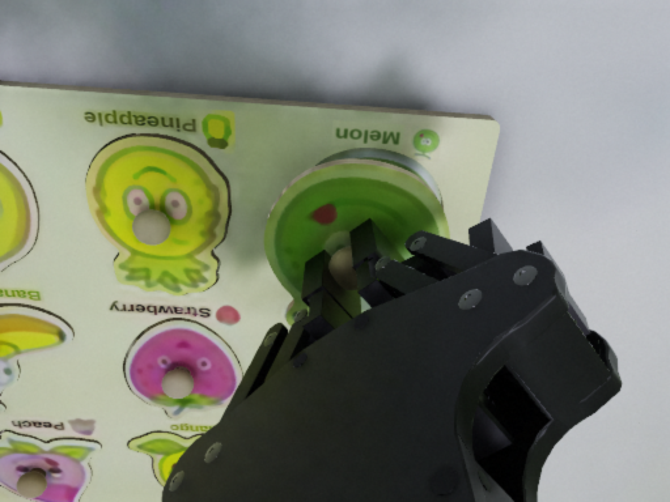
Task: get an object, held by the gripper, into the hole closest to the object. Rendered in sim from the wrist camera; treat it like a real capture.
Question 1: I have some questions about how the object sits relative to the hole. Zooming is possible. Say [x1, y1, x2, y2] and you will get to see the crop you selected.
[150, 60, 500, 410]
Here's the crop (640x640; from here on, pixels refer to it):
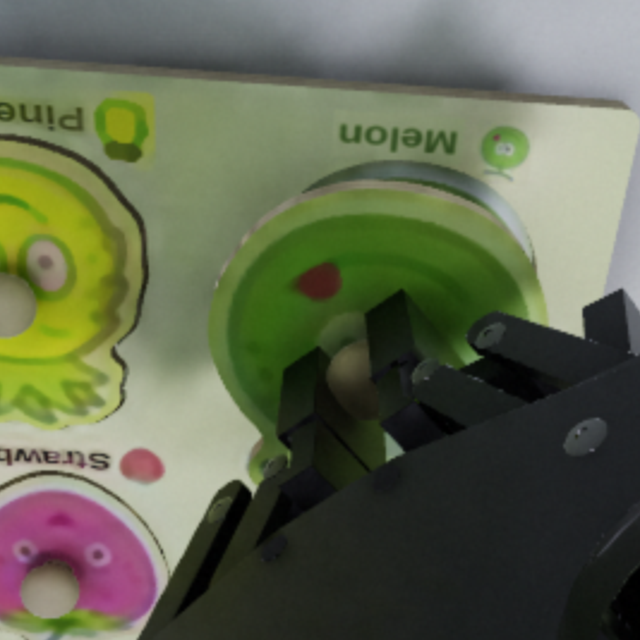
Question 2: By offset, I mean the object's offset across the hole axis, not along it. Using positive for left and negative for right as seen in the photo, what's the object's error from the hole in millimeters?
+4.3 mm
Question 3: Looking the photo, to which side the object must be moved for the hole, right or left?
Right
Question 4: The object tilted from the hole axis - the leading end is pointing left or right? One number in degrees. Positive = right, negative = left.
0
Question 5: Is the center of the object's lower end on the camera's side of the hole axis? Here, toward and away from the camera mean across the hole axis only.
Yes
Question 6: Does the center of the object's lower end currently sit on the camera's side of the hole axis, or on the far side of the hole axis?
Camera's side
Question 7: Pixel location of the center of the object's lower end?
[378, 363]
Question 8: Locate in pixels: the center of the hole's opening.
[396, 315]
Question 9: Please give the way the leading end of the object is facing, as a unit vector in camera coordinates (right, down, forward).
[0.00, -0.48, 0.87]
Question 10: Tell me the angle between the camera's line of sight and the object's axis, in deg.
30
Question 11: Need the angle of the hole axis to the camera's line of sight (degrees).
27
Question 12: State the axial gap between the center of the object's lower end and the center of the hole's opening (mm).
35.1
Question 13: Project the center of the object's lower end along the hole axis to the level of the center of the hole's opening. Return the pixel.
[369, 276]
